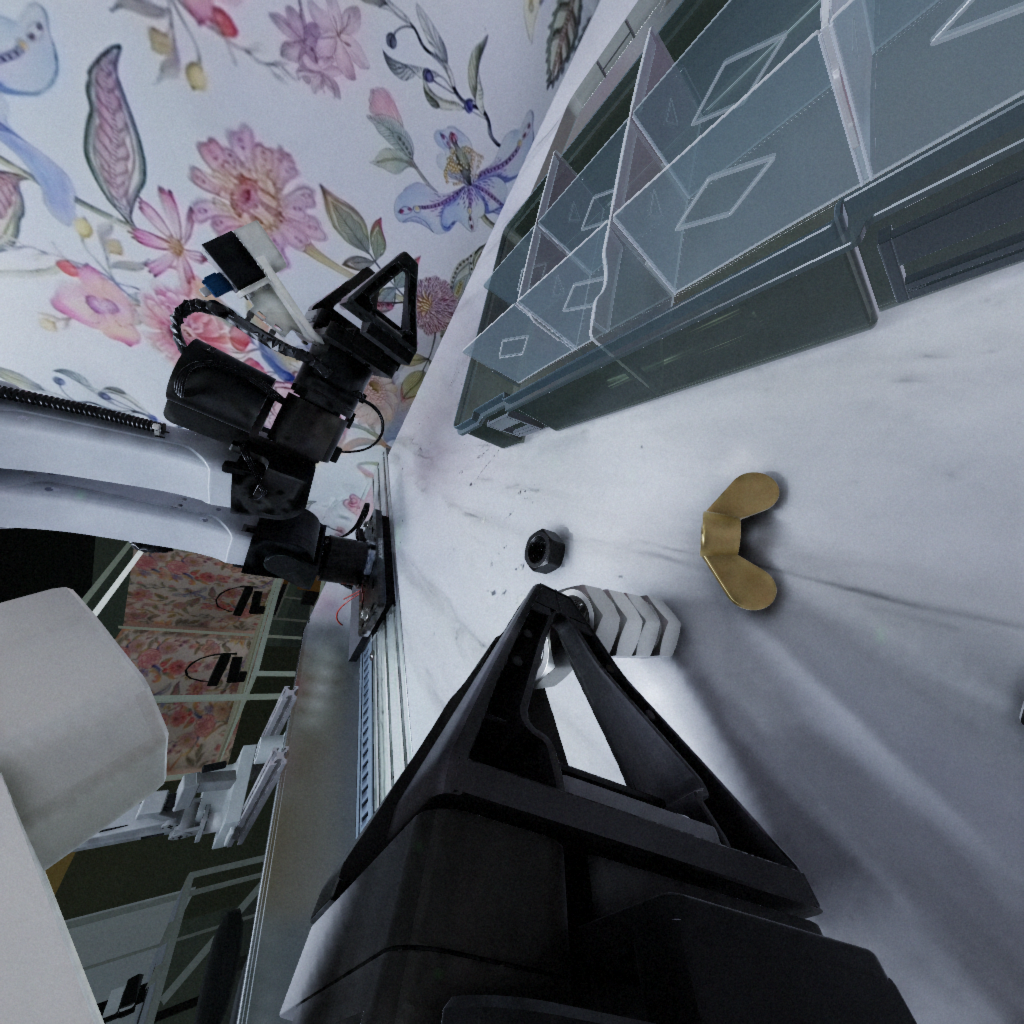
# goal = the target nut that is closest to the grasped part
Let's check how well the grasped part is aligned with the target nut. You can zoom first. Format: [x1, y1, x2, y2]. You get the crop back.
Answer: [440, 530, 630, 720]
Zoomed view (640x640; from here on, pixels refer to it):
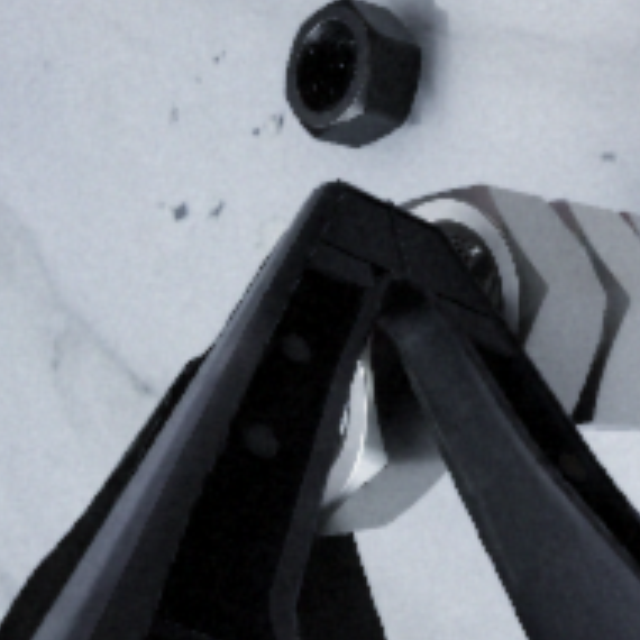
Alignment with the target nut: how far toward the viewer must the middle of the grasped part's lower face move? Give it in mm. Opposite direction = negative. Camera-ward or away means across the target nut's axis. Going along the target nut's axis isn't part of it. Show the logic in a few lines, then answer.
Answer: Leading end at (380,386), target nut at (436,301)
Gap along the axis ≈ 1.9 mm
Pushed straight on, it lands at (392,387)
Its miss has a component of 39.2 px away from the viewer
Scale that way ≈ 6.75 px/mm
Offset = 39.2 / 6.75 = 5.8 mm
Answer: 5.8
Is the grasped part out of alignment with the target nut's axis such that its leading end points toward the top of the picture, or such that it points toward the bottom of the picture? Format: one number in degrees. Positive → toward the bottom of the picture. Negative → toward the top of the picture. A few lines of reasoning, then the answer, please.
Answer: Leading end at (380,386)
10 mm back along its center line: (308,390)
If it were straight, that would be at (309,380)
The difference has a component of 9.9 px toward the bottom of the picture
At about 10.5 px/mm, that's 9.9 / 10.5 = 0.9 mm
Its rear end leans asin(0.9 / 10) = 5° that way, so its leading end points toward the top of the picture
Answer: -5
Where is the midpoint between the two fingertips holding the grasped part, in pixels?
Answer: (309,316)
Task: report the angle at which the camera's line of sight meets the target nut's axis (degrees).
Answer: 44°
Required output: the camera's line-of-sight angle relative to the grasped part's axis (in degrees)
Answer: 47°
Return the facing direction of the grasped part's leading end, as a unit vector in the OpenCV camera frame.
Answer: [0.80, 0.18, 0.57]
